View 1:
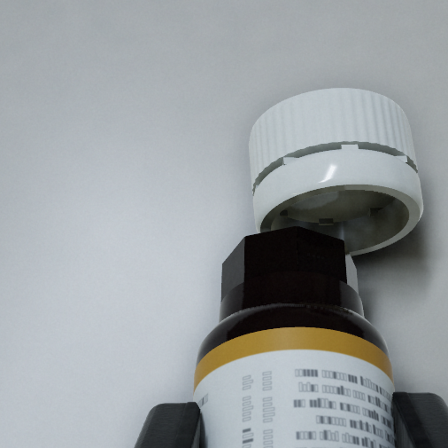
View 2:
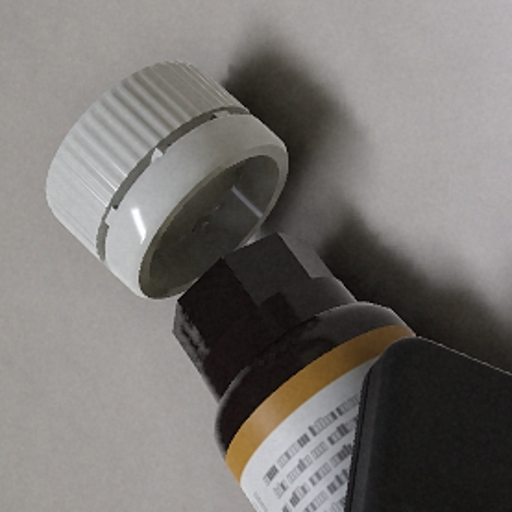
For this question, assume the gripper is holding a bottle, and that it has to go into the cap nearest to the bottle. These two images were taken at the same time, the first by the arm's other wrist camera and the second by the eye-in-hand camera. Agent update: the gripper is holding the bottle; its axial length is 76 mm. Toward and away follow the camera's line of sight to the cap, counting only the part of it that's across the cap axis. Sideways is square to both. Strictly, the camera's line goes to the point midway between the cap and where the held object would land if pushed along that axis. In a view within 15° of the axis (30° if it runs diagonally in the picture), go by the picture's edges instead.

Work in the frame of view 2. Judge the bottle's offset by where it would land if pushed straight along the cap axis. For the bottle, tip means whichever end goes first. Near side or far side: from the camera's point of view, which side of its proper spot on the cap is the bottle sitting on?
Far side
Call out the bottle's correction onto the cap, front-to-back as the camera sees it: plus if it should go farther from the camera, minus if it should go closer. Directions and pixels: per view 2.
-6.9 mm
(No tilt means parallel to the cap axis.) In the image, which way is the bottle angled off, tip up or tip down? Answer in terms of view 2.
Tip up
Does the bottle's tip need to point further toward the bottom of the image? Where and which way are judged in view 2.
Yes
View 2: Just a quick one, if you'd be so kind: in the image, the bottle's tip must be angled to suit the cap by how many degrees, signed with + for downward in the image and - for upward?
+9.5°
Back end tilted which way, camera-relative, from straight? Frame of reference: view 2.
Toward the camera.
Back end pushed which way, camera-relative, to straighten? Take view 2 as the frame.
Away from the camera.
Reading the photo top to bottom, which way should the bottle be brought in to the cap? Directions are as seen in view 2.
Toward the top
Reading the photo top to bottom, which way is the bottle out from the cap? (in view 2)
Toward the bottom
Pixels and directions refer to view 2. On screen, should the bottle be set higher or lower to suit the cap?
higher
